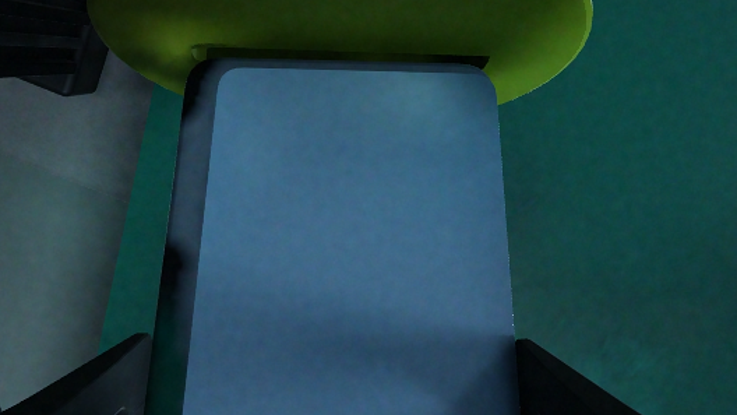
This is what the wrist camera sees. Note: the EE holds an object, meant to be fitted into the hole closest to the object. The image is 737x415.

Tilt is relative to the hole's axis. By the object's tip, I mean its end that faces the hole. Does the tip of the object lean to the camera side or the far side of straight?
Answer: It leans to the far side, by 5°.

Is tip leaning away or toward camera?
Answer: away

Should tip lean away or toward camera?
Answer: toward

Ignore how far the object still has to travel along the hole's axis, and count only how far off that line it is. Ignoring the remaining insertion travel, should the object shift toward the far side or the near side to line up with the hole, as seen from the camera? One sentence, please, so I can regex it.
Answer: It should shift toward the far side.
